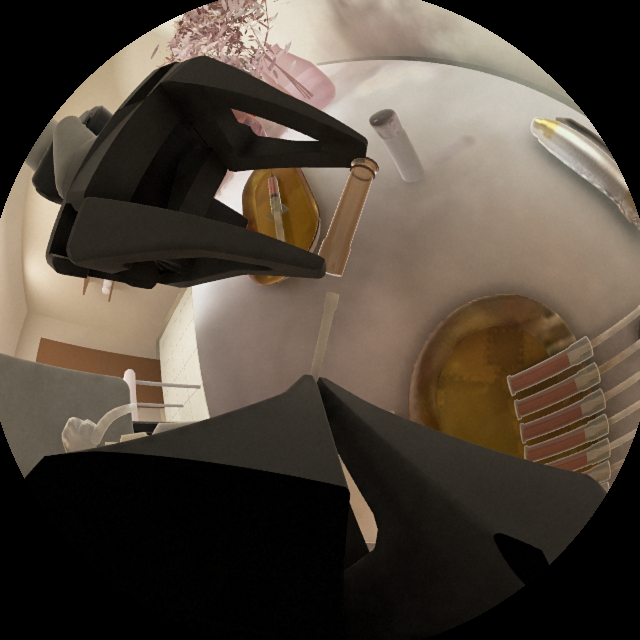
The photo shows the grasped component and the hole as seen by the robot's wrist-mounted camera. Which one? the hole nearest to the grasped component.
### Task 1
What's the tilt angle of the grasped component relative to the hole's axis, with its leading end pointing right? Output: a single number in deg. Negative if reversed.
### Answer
-4
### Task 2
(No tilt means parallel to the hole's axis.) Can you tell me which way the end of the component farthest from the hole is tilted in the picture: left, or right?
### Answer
Right
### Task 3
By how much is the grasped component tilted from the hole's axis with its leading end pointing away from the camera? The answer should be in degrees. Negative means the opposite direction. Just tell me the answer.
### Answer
-5
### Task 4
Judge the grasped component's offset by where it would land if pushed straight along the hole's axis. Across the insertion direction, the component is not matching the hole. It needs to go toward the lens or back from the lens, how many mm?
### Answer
Toward the lens, 3.2 mm.
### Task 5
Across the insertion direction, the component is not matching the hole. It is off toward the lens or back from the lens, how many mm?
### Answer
Back from the lens, 3.2 mm.
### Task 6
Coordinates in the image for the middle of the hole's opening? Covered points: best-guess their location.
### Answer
[328, 270]
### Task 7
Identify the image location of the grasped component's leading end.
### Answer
[333, 292]
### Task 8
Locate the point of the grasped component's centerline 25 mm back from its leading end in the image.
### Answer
[316, 366]
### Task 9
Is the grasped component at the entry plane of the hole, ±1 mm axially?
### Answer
no
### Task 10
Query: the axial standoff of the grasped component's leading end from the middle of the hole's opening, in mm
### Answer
5.7 mm
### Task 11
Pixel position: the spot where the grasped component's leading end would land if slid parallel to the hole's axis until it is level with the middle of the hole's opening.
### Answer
[338, 275]
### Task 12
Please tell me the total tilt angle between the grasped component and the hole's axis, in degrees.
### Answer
6°
